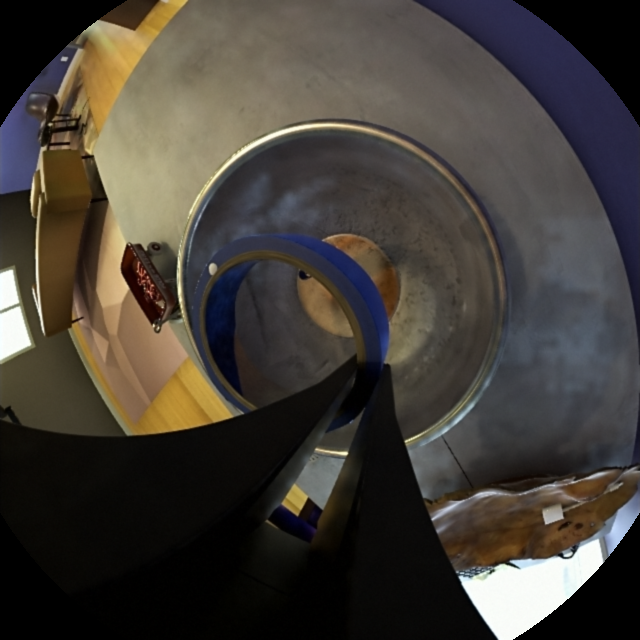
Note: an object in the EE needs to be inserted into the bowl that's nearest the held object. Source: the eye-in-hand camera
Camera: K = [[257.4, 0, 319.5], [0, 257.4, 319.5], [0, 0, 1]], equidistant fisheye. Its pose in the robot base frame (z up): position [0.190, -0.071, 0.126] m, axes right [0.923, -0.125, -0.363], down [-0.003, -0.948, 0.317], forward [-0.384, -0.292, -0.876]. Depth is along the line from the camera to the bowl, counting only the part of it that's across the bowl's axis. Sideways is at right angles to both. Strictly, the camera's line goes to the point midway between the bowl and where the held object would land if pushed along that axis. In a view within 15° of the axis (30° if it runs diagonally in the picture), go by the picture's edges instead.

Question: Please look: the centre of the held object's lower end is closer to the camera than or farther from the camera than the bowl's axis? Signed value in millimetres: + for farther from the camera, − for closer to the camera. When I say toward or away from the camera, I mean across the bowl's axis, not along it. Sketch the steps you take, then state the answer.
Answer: Leading end at (292,330), bowl at (306,319)
Gap along the axis ≈ 5.2 mm
Pushed straight in, it lands at (297,327)
Its miss has a component of 12.3 px farther from the camera
Scale that way ≈ 1.65 px/mm
Offset = 12.3 / 1.65 = 7.5 mm
Answer: 7.5
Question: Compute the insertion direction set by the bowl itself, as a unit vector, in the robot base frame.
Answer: [0.00, 0.00, -1.00]
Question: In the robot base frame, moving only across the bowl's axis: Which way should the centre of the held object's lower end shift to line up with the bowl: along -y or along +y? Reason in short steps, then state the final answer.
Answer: Move down in the image ≈ -0.1 mm, along [0.55, -0.83, 0.00]
Move farther from the camera ≈ -7.4 mm, along [-0.83, -0.55, 0.00]
y: -0.1 × -0.83 + -7.4 × -0.55 = 4.2 mm
Answer: +y
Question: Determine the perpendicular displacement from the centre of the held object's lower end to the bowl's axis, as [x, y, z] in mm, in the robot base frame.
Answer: [6.1, 4.2, 0.0]
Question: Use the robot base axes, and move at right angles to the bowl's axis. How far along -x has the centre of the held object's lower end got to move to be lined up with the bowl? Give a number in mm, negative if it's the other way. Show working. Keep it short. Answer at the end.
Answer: Move down in the image ≈ -0.1 mm, along [0.55, -0.83, 0.00]
Move farther from the camera ≈ -7.4 mm, along [-0.83, -0.55, 0.00]
x: -0.1 × 0.55 + -7.4 × -0.83 = 6.1 mm
Answer: -6.1
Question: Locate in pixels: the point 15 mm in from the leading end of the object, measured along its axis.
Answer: (277,342)
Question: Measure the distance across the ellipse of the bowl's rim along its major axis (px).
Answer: 335
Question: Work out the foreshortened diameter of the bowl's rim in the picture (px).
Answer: 307
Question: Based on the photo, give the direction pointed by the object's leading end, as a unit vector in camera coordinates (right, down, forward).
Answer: [0.36, -0.31, 0.88]
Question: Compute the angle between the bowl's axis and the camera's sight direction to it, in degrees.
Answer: 31
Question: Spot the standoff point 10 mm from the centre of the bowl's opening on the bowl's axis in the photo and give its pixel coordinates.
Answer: (298,326)
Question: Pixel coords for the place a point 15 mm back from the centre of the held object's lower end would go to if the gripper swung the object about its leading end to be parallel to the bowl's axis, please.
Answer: (277,342)
